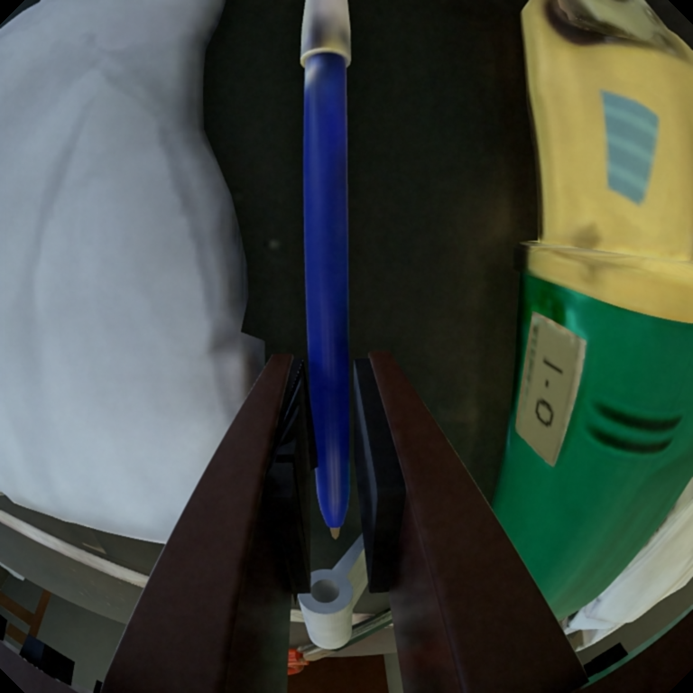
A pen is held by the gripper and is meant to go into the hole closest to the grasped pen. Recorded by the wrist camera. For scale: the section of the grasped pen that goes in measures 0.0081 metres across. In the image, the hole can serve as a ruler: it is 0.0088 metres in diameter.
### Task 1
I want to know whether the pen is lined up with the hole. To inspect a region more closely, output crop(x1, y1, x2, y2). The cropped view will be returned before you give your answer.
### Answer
crop(270, 460, 430, 620)
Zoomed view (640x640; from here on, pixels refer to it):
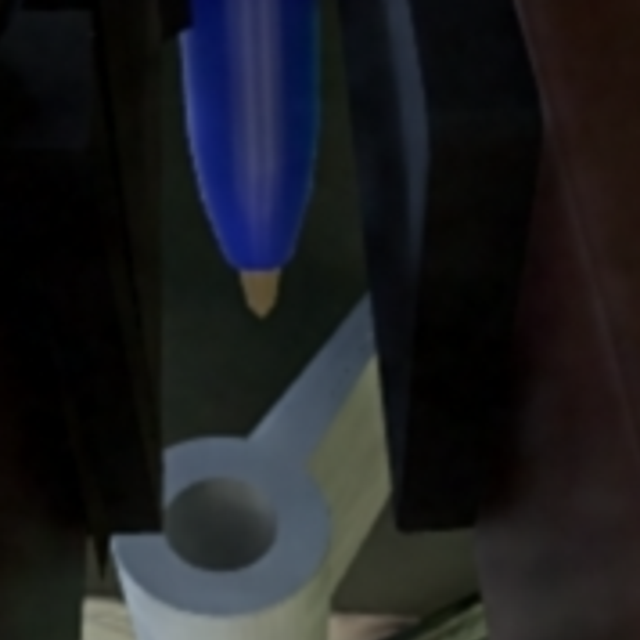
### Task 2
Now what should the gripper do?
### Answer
Swing the pen's tail end 3° toward the camera, pivoting on its leading end. Move the pen 4.2 mm left and 8.4 mm toward the camera. Then guide it straight in.
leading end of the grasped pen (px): [262, 318]
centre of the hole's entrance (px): [220, 524]
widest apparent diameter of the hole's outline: 115 px
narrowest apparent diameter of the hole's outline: 94 px
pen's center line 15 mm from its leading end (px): [255, 177]
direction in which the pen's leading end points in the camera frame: [0.01, 0.96, 0.30]
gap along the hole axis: 17.4 mm
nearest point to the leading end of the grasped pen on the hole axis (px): [208, 416]
